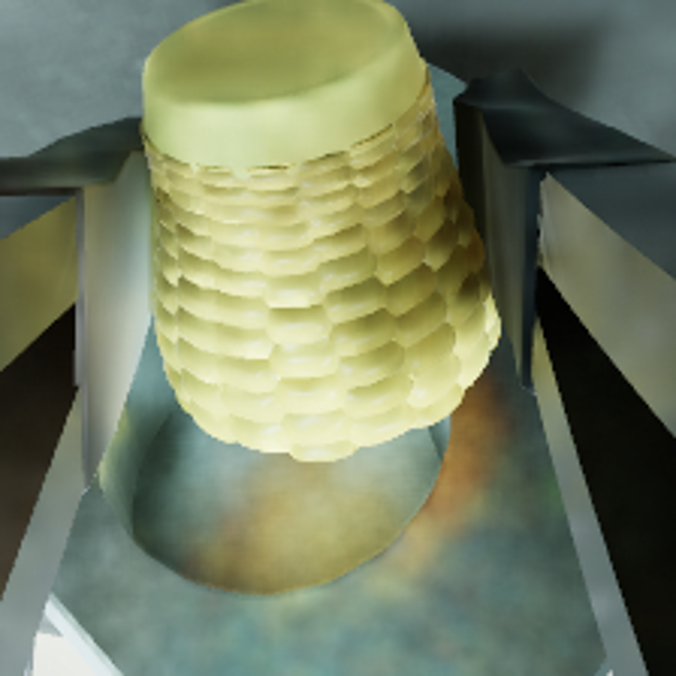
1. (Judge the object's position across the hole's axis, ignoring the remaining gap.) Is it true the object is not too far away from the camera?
No

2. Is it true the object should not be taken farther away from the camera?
Yes

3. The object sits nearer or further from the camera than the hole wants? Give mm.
Further, 4 mm.

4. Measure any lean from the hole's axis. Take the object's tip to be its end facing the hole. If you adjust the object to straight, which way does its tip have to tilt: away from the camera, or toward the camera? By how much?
Away from the camera, 17 degrees

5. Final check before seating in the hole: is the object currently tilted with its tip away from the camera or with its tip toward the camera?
It is tilted with its tip 17° toward the camera.

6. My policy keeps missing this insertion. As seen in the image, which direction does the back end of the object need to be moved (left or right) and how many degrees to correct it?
Right, 5 degrees

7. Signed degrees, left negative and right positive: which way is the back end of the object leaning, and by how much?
-5°

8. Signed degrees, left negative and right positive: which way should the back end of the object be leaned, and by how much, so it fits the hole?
+5°

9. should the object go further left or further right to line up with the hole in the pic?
further left

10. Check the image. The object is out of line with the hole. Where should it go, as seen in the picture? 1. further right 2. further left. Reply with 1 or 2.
2
